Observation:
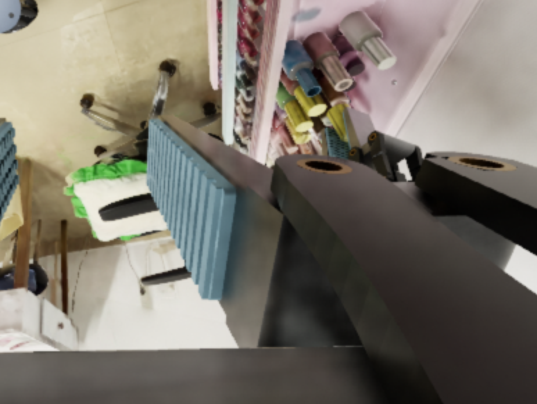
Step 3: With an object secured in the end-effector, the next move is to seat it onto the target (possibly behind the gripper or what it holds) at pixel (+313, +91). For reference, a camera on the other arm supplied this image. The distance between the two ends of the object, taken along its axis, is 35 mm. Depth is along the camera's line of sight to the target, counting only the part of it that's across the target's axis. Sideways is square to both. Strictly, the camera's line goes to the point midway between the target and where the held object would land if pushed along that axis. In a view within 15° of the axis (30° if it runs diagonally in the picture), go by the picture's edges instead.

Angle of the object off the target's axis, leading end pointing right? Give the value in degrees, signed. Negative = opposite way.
1
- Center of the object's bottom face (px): (337, 110)
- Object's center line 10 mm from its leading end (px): (342, 117)
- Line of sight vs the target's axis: 52 degrees
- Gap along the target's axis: 35.8 mm
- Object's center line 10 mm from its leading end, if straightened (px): (342, 117)
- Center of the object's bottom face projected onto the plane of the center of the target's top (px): (323, 87)
